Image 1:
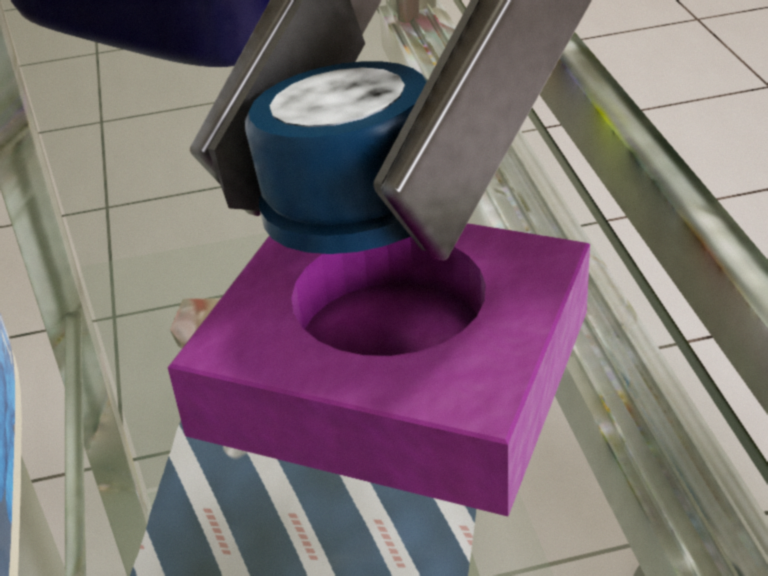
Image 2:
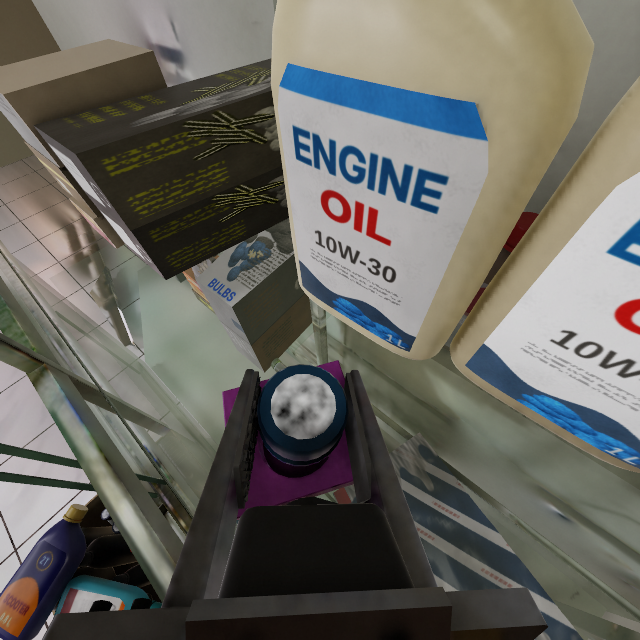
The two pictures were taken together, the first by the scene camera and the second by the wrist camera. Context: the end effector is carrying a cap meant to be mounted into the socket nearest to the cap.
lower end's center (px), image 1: (358, 202)
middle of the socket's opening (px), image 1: (388, 290)
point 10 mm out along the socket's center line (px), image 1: (385, 255)
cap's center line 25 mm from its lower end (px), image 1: (336, 95)
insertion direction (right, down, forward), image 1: [0.07, 0.78, 0.62]
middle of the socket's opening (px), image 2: (296, 433)
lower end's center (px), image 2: (301, 419)
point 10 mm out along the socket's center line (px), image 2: (294, 428)
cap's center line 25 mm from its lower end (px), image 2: (303, 404)
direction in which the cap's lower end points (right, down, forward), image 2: [-0.09, 0.54, 0.83]
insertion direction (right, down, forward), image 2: [0.05, 0.57, 0.82]
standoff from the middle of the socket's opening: 23.1 mm
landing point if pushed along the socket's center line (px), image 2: (305, 431)
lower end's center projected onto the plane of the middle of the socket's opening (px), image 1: (366, 286)
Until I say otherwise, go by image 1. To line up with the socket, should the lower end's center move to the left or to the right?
right
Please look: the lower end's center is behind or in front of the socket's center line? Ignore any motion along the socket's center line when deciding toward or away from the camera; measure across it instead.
behind
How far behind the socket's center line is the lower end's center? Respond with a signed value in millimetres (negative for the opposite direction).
+2.5
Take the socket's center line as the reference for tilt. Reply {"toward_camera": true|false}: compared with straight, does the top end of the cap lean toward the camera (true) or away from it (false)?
{"toward_camera": false}
